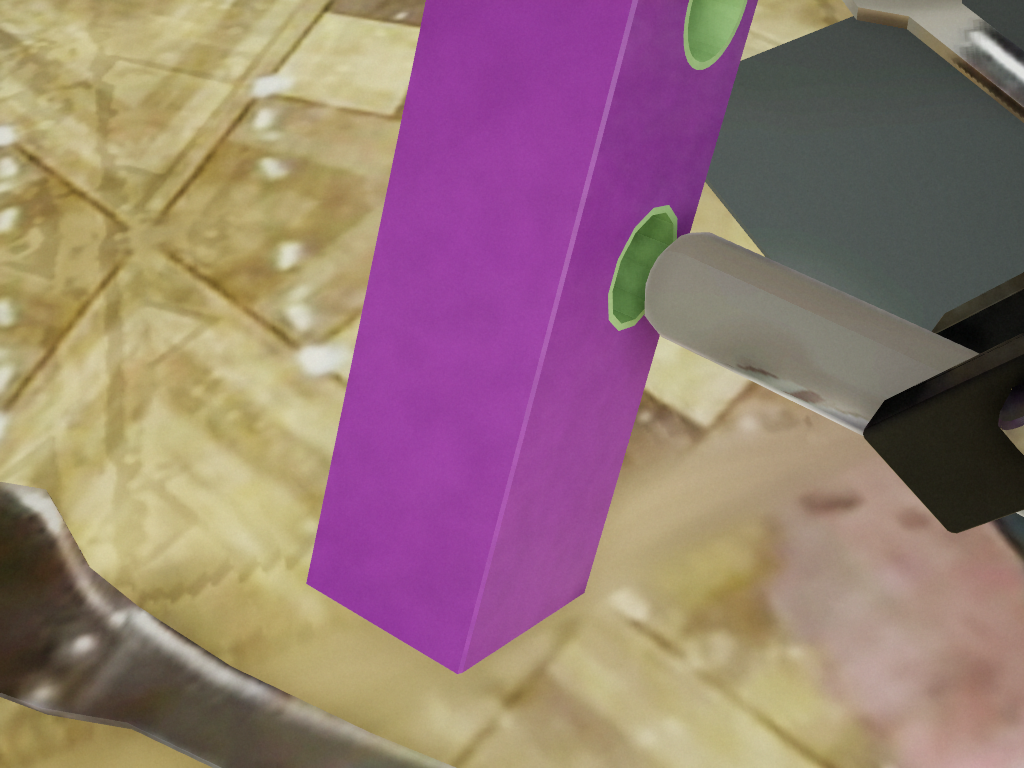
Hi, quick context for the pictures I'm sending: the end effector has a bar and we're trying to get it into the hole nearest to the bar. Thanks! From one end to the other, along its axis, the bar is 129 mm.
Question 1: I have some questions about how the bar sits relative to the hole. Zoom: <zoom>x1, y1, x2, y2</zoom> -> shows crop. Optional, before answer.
<zoom>610, 90, 1020, 500</zoom>
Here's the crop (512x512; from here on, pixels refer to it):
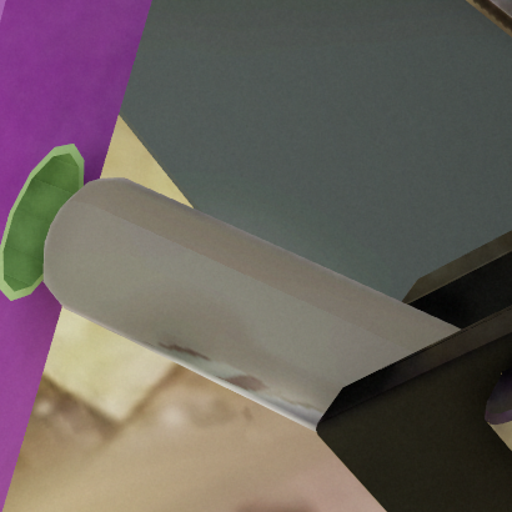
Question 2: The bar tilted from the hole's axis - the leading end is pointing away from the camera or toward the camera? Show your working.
If it were straight, the bar would be seen about 68° from end-on
It's seen about 70° from end-on
Its back end leans 70 - 68 = 2° away from the camera, so its leading end points toward the camera
Answer: toward
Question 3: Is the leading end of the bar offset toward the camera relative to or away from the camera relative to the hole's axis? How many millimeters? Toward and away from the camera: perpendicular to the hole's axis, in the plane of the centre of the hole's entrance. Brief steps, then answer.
Leading end at (58, 225), hole at (42, 222)
Gap along the axis ≈ 2.3 mm
Pushed straight in, it lands at (43, 219)
Its miss has a component of 0.3 px away from the camera
Scale that way ≈ 2.77 px/mm
Offset = 0.3 / 2.77 = 0.1 mm
Answer: 0.1 mm away
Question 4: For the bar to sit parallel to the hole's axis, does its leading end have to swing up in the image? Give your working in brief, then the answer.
Leading end at (58, 225)
30 mm back along its center line: (248, 317)
If it were straight, that would be at (252, 304)
The difference has a component of 13.7 px down in the image
At about 7.57 px/mm, that's 13.7 / 7.57 = 1.8 mm
Its back end leans asin(1.8 / 30) = 3° that way, so its leading end points up in the image
Answer: no
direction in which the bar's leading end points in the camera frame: [-0.81, -0.44, 0.39]
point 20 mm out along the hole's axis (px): (168, 274)
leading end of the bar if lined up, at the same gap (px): (56, 228)
